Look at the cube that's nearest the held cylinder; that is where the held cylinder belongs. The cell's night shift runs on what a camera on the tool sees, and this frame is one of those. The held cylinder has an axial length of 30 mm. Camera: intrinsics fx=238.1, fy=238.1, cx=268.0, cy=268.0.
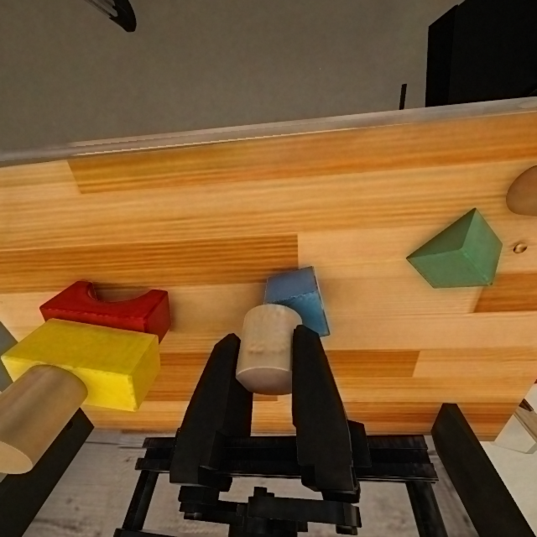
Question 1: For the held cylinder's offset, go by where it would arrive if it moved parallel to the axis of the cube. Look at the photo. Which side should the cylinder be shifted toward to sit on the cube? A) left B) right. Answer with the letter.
B
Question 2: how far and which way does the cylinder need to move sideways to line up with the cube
12.9 mm right
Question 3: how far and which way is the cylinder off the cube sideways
12.9 mm left
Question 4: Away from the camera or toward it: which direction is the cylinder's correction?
Away from the camera.
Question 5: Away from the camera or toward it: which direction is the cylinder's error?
Toward the camera.
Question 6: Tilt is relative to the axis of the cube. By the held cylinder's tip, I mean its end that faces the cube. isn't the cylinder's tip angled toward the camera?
yes
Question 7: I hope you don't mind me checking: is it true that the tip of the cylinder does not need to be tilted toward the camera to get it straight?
Yes
